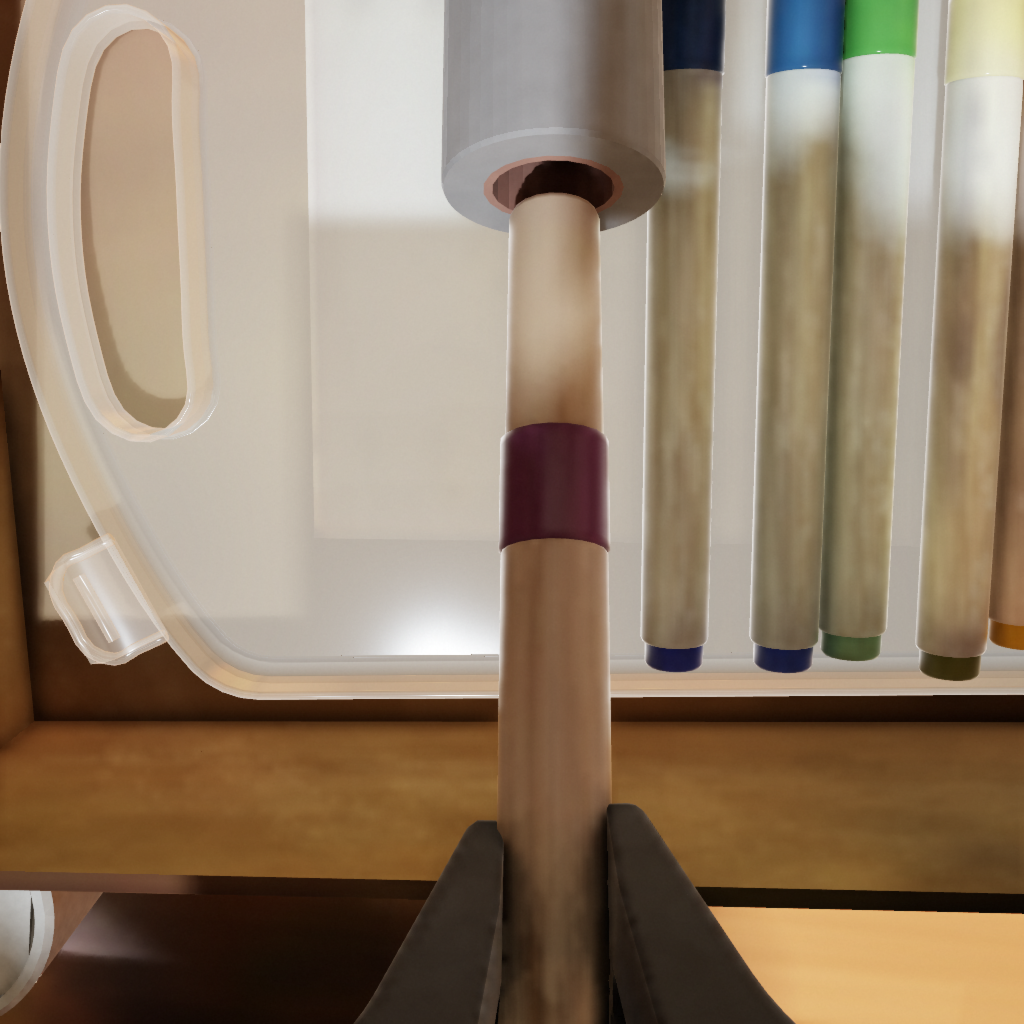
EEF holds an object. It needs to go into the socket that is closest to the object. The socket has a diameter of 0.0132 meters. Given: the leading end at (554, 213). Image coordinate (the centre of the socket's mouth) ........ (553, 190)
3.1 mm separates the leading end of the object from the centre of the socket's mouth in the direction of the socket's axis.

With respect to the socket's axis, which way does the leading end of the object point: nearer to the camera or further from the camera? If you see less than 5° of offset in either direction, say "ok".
further

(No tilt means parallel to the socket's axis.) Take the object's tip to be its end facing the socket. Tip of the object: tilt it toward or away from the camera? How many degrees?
Toward, 6°

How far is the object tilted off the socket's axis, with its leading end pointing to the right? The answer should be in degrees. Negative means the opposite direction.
0

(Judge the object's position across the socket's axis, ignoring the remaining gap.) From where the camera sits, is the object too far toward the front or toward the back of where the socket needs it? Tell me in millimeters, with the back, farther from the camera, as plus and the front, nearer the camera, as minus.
-1 mm
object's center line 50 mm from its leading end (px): (554, 674)
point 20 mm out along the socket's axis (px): (553, 365)
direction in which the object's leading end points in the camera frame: [0.01, -0.95, 0.30]
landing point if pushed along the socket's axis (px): (554, 187)
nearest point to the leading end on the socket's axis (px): (553, 216)
